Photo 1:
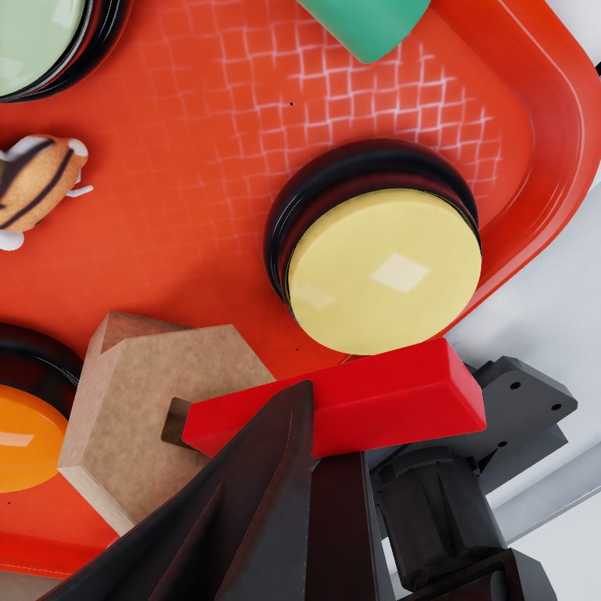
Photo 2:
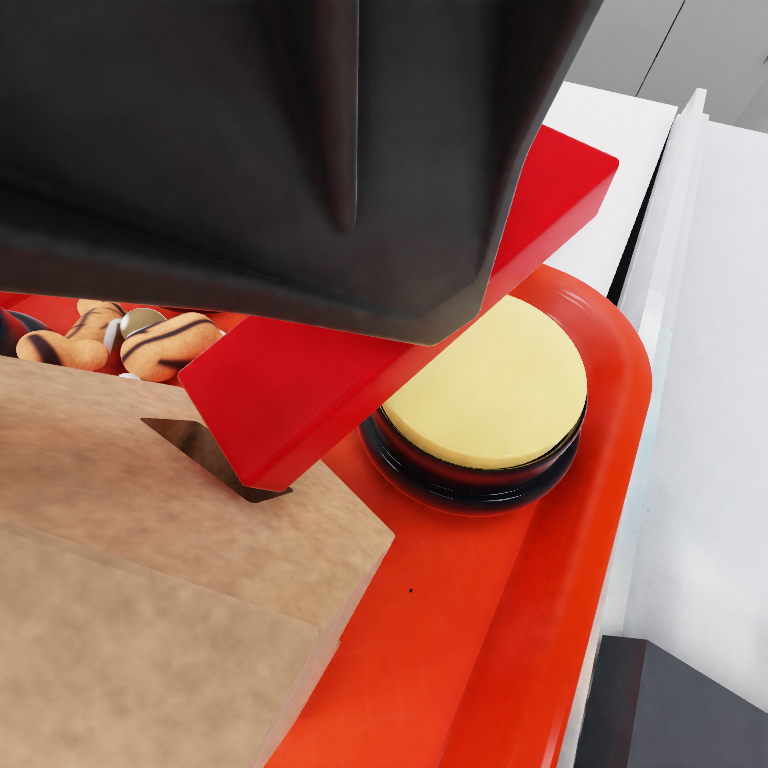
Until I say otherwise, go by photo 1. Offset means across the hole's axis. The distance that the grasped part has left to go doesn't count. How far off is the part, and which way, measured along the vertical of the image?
3 mm toward the bottom
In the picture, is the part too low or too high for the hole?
It's too low in the picture.
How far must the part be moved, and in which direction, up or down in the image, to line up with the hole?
3 mm up
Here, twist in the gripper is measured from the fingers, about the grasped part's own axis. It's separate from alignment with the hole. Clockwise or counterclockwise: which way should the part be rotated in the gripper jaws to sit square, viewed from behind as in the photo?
Clockwise
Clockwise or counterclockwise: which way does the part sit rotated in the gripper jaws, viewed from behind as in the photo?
Counterclockwise
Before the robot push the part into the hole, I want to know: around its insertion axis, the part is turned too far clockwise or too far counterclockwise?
Too far clockwise
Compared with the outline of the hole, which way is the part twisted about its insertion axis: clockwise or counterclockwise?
It's twisted clockwise.
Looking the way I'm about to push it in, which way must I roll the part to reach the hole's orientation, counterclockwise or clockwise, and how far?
Counterclockwise, 6°.
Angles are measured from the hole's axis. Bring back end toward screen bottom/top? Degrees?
Toward screen bottom, 2°
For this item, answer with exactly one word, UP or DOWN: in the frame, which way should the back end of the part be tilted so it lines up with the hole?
DOWN
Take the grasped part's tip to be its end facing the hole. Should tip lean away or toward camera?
away
